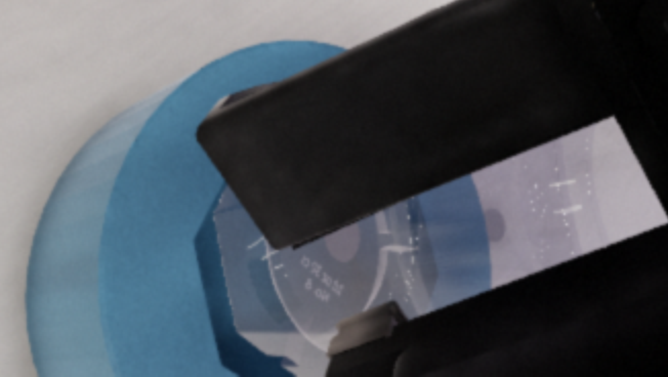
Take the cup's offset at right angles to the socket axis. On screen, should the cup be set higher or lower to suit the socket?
lower

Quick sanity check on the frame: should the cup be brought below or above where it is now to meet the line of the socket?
Below

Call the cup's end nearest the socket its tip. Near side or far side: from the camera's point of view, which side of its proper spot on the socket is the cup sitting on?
Near side

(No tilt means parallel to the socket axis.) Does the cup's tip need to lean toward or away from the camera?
It needs to lean away from the camera.

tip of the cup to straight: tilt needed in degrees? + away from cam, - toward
+13.5°

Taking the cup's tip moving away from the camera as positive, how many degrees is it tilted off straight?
-13.5°
